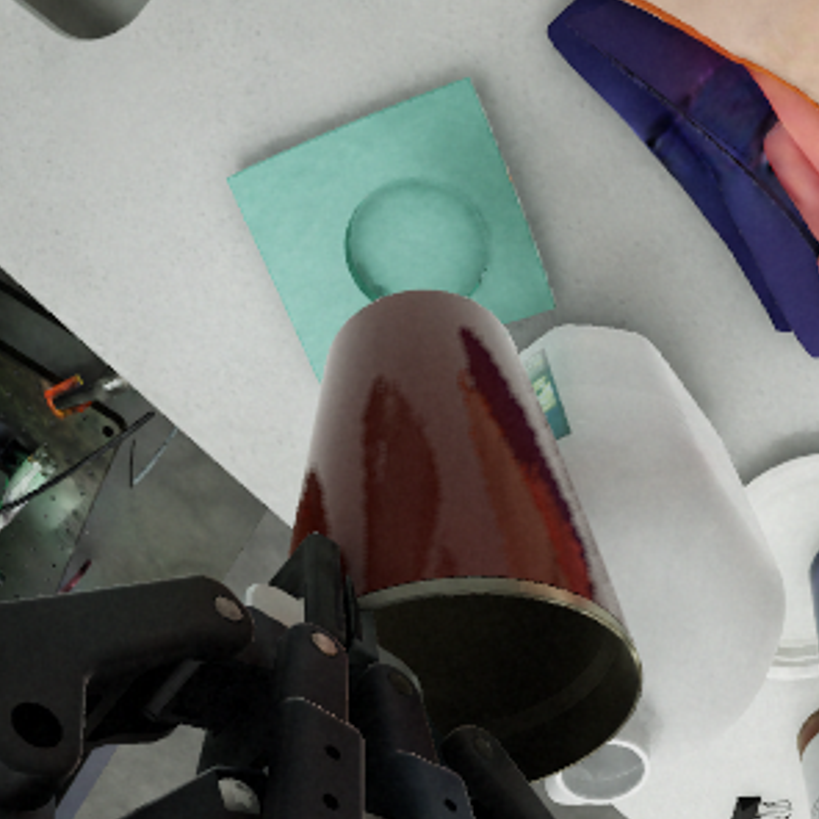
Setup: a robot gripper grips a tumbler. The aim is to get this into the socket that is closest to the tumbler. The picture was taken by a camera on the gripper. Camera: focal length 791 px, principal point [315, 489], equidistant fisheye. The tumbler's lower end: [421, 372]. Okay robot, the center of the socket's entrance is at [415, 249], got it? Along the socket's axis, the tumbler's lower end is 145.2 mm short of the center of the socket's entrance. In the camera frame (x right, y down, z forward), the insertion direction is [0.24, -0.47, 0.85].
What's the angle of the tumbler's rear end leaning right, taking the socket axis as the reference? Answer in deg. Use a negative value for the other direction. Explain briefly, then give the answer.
Leading end at [421, 372]
50 mm back along its center line: [431, 462]
If it were straight, that would be at [401, 429]
The difference has a component of 31.4 px right
At about 3.29 px/mm, that's 31.4 / 3.29 = 9.5 mm
Its rear end leans asin(9.5 / 50) = 11° that way, so its leading end points left
Final answer: 11

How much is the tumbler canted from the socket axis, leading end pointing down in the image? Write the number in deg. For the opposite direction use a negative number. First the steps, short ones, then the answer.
Leading end at [421, 372]
50 mm back along its center line: [431, 462]
If it were straight, that would be at [401, 429]
The difference has a component of 32.2 px down in the image
At about 2.98 px/mm, that's 32.2 / 2.98 = 10.8 mm
Its rear end leans asin(10.8 / 50) = 12° that way, so its leading end points up in the image
Final answer: -12

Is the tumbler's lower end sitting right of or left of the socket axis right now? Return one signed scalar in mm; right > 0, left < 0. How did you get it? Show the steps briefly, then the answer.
Leading end at [421, 372], socket at [415, 249]
Gap along the axis ≈ 145.2 mm
Pushed straight in, it lands at [454, 279]
Its miss has a component of 39.8 px right
Scale that way ≈ 1.9 px/mm
Offset = 39.8 / 1.9 = 20.9 mm
Final answer: 20.9

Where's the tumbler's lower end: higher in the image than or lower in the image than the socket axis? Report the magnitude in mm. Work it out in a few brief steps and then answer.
Leading end at [421, 372], socket at [415, 249]
Gap along the axis ≈ 145.2 mm
Pushed straight in, it lands at [454, 279]
Its miss has a component of 26.8 px down in the image
Scale that way ≈ 1.84 px/mm
Offset = 26.8 / 1.84 = 14.6 mm
Final answer: lower, 14.6 mm

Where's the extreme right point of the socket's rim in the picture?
[488, 255]

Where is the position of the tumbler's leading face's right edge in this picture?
[516, 372]

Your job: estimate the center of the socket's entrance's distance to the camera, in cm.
42.0 cm

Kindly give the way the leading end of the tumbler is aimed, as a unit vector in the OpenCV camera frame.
[0.05, -0.66, 0.75]
